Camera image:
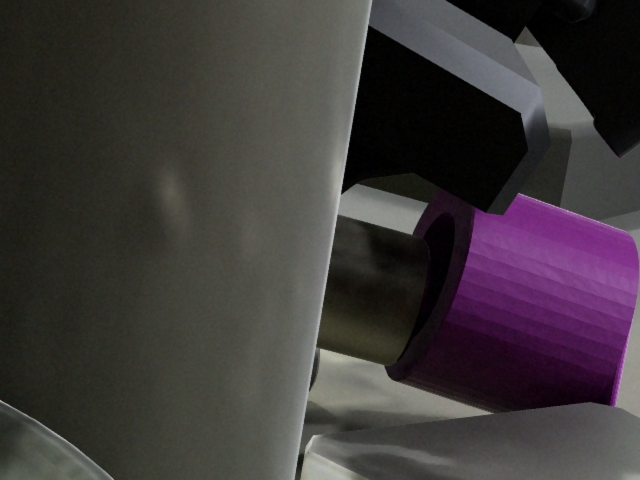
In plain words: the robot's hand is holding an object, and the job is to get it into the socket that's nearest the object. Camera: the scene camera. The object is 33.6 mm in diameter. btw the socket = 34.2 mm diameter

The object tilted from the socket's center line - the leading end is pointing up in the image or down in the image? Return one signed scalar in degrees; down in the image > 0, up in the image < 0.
-4
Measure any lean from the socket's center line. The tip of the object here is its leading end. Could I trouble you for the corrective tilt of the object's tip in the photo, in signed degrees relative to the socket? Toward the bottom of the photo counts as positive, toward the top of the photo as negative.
+4°
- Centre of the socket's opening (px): (426, 276)
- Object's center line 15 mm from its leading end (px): (352, 287)
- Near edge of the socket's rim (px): (444, 282)
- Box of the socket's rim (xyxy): [398, 212, 454, 340]
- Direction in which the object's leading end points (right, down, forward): [0.94, 0.26, 0.21]
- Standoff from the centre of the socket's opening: 2 mm
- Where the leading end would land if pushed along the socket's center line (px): (416, 305)
